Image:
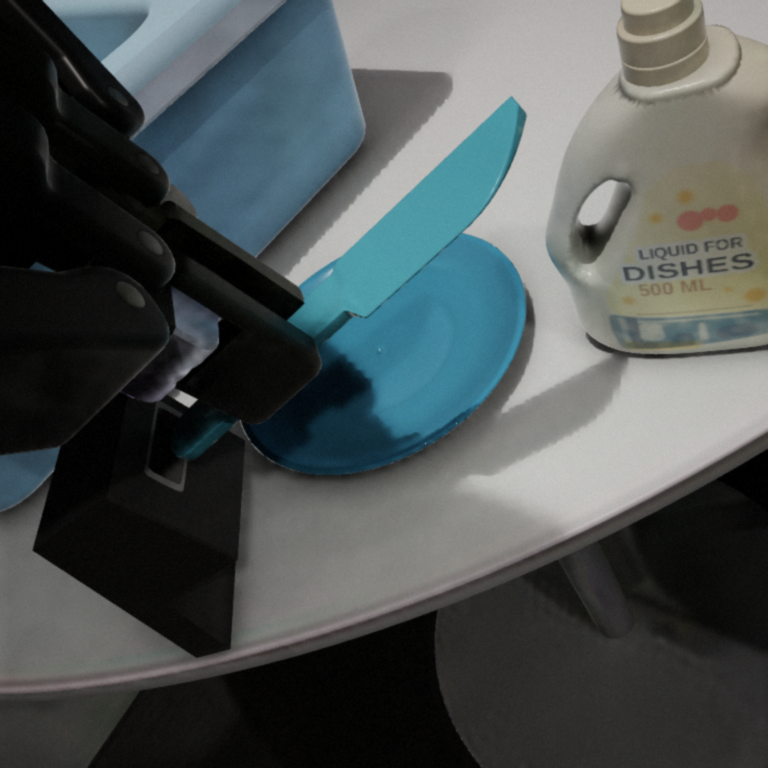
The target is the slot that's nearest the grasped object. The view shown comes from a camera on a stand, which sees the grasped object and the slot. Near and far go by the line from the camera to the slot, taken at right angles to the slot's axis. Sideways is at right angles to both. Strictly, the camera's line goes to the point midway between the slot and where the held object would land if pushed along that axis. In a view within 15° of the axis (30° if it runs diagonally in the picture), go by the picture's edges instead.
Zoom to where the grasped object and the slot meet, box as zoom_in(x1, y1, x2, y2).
zoom_in(90, 370, 240, 520)
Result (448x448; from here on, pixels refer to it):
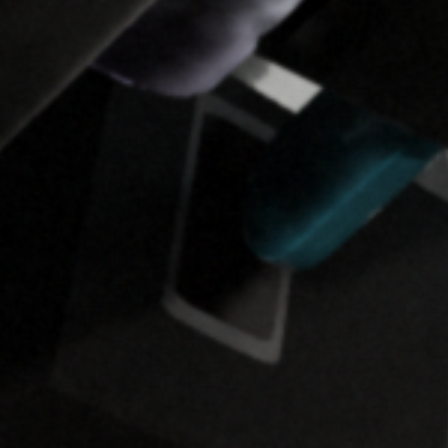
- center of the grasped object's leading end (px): (255, 235)
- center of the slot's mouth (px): (237, 224)
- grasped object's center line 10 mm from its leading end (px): (340, 157)
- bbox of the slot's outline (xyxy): [173, 106, 296, 347]
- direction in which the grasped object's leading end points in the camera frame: [-0.72, 0.61, 0.32]
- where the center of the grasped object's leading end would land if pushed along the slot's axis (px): (244, 244)
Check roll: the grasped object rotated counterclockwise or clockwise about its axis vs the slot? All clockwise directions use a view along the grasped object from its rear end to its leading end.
counterclockwise
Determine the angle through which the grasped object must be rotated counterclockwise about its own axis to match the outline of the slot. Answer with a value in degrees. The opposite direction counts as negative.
-5
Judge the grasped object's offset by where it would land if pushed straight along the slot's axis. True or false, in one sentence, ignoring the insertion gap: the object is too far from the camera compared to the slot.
False, it is not too far from the camera.
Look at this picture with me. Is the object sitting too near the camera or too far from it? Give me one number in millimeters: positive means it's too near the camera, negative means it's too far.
+0.8 mm
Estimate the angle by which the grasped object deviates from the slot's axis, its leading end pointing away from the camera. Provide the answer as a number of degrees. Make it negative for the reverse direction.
-8
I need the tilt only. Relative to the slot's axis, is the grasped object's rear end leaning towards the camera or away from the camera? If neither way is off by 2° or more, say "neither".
away
